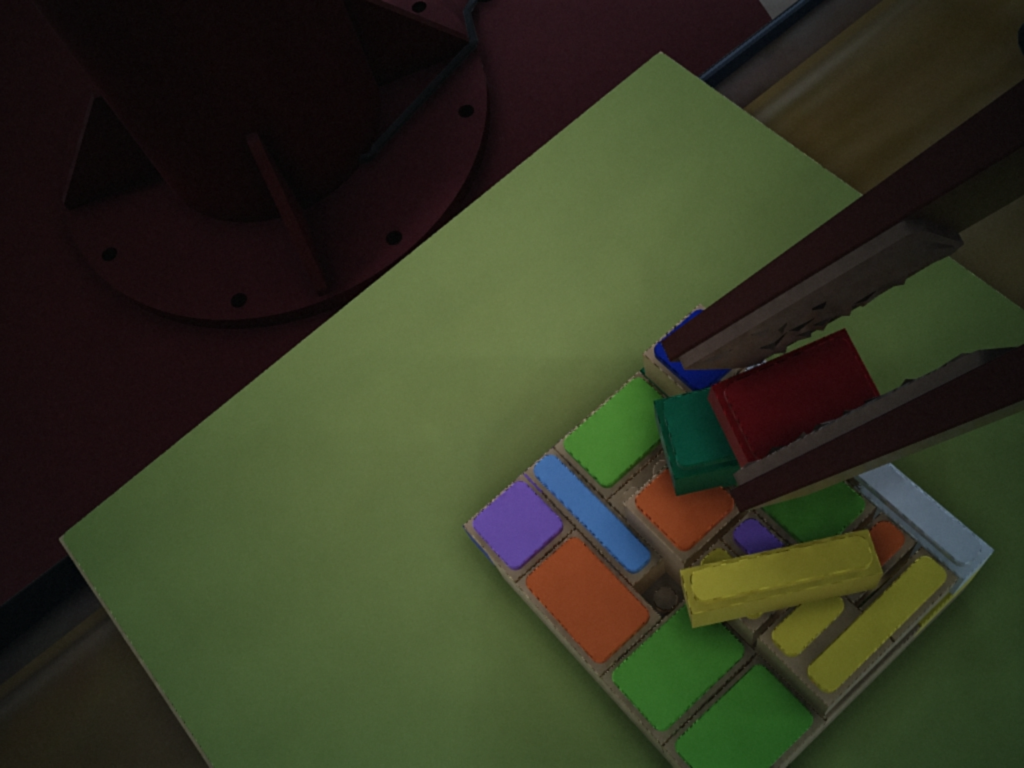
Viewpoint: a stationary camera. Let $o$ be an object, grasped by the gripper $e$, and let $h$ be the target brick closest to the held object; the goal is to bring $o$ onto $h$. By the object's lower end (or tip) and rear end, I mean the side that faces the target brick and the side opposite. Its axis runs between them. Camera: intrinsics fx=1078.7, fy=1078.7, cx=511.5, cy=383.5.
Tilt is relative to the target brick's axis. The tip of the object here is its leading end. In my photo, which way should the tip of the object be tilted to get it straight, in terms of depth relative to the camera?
Toward the camera
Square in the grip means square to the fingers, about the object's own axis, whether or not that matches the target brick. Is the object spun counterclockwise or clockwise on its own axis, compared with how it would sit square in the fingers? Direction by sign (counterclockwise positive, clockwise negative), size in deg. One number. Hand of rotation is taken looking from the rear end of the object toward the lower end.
+1
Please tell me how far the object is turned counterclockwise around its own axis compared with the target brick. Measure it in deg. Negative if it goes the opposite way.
+11
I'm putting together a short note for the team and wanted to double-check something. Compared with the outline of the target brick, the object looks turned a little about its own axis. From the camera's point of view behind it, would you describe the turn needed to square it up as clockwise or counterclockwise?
Clockwise
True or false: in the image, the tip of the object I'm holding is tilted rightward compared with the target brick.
False
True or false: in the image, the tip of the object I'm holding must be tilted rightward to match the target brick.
True
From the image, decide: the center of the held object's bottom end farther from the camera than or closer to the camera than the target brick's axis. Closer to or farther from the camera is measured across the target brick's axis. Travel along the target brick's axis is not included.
closer
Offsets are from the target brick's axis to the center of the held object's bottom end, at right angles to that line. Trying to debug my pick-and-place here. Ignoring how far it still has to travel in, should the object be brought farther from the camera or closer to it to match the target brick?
Farther
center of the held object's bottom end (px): (791, 411)
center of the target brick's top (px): (751, 414)
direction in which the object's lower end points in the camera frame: [0.11, 0.23, 0.97]
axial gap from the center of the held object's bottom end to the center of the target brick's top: 4.5 mm
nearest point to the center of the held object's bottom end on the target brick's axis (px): (752, 403)
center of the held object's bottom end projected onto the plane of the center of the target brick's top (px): (789, 422)
